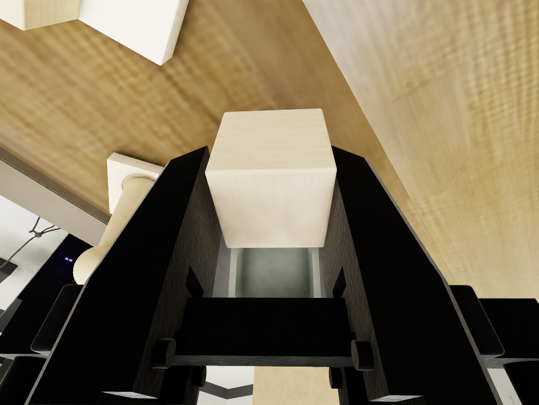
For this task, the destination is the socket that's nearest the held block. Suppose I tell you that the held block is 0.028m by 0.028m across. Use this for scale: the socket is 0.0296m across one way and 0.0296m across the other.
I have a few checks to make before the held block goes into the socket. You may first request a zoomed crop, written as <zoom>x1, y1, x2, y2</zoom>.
<zoom>120, 80, 400, 360</zoom>
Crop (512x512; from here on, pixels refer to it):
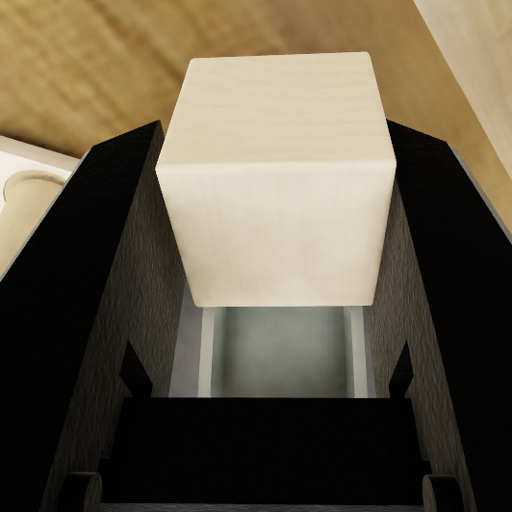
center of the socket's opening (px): (282,325)
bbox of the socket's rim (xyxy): [209, 258, 355, 399]
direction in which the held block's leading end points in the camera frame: [0.05, 0.71, 0.71]
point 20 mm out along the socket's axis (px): (277,308)
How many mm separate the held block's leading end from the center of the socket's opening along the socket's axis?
Unclear from nearly end-on: about 15 to 27 mm. A look from the side would help.
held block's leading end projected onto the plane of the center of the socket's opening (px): (287,274)
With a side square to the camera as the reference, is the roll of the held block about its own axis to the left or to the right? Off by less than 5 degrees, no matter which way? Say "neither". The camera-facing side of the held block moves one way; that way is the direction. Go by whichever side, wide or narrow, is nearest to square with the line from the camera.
neither
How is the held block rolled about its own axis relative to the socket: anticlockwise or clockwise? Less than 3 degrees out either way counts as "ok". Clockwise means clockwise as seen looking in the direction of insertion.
ok
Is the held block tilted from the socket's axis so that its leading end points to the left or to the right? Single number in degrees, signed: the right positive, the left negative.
0
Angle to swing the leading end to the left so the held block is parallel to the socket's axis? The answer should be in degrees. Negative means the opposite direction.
0
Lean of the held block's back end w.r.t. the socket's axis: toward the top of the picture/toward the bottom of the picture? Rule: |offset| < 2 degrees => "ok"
up
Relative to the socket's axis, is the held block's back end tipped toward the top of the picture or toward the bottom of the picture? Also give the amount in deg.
up, 25 degrees
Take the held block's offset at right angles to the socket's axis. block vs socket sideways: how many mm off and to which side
1 mm, right
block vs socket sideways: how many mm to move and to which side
1 mm, left
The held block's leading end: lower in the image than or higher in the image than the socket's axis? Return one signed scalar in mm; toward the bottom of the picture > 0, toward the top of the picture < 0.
-11
